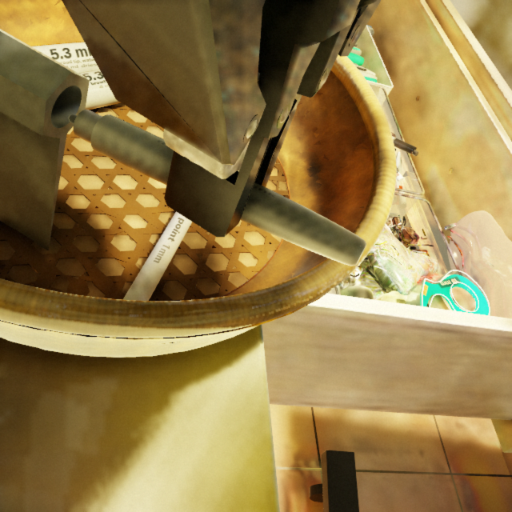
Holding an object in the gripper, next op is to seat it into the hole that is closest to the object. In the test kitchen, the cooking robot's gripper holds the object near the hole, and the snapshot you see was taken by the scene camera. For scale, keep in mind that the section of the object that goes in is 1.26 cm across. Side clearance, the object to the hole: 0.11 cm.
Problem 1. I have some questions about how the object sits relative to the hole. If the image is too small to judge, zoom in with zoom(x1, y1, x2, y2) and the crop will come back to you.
zoom(0, 20, 200, 220)
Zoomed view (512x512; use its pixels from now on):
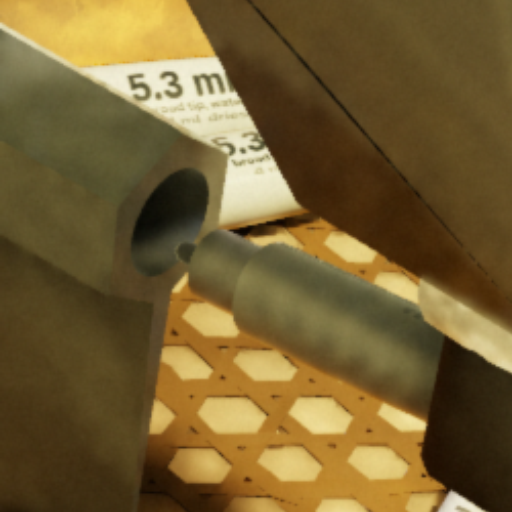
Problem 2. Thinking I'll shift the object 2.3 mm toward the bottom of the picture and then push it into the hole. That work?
No. That move goes the wrong way. Swing the object's tail end 3.4° toward the bottom of the picture and 9.5° to the far side, pivoting on its leading end. Move the object 2.3 mm toward the top of the picture. Then slide it straight in.
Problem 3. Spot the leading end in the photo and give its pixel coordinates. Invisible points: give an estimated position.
[178, 248]
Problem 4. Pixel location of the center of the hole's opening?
[170, 222]
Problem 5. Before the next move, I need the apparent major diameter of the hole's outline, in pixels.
119
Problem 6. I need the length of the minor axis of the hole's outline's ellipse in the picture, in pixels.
61
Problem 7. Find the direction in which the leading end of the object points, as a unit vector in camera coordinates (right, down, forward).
[-0.87, -0.44, 0.22]
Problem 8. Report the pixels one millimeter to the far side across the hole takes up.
4.2
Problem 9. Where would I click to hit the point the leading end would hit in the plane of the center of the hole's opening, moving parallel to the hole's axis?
[164, 240]
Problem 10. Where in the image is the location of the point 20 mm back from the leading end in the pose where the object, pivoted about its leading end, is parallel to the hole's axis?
[317, 327]
